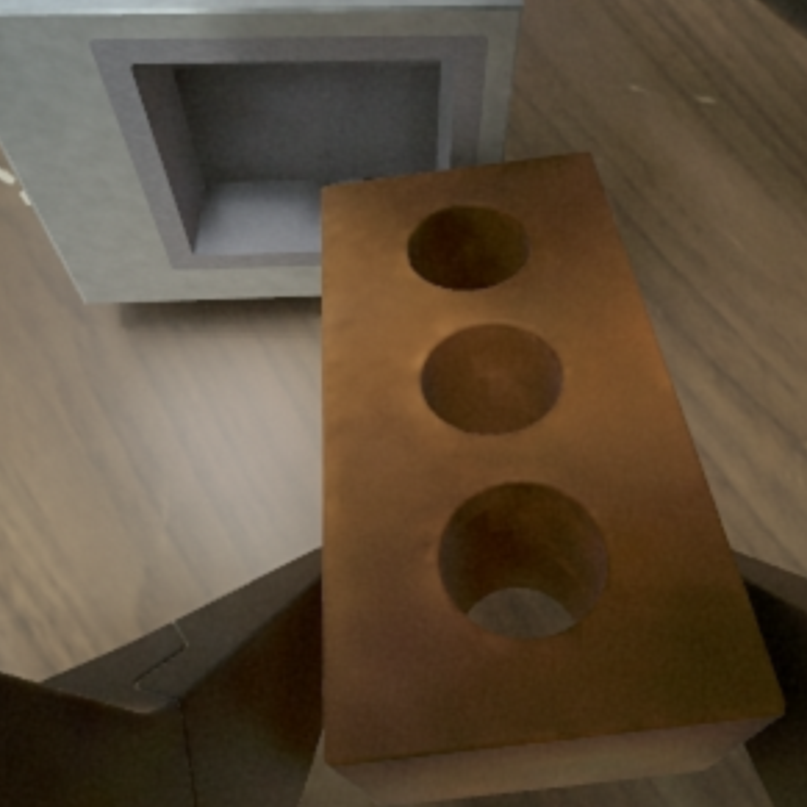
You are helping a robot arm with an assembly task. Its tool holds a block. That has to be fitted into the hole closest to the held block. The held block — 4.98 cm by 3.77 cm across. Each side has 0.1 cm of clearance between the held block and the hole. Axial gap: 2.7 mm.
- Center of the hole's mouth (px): (309, 168)
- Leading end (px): (461, 246)
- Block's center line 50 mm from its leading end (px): (494, 451)
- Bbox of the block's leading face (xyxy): [320, 148, 591, 324]
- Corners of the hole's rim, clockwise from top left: (129, 63), (455, 59), (445, 247), (192, 255)
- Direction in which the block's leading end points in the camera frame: [-0.09, -0.83, 0.56]
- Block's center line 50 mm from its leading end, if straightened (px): (490, 454)
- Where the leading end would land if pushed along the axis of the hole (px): (459, 237)
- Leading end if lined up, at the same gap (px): (309, 178)
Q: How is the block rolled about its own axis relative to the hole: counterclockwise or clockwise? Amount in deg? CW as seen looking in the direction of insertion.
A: Counterclockwise, 7°
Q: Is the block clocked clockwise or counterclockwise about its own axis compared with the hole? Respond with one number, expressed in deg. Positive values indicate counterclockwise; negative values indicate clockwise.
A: 7
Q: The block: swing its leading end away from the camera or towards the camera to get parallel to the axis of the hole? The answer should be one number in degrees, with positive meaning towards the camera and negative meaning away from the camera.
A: 1
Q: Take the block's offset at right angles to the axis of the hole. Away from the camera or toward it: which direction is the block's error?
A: Away from the camera.
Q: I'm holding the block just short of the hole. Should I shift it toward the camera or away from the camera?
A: I should shift it toward the camera.
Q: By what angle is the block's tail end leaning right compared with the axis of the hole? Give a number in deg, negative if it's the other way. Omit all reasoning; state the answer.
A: 1
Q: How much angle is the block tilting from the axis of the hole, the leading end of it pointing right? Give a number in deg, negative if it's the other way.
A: -1
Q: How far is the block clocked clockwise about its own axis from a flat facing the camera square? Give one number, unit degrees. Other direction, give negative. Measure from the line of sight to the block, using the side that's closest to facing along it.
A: 4
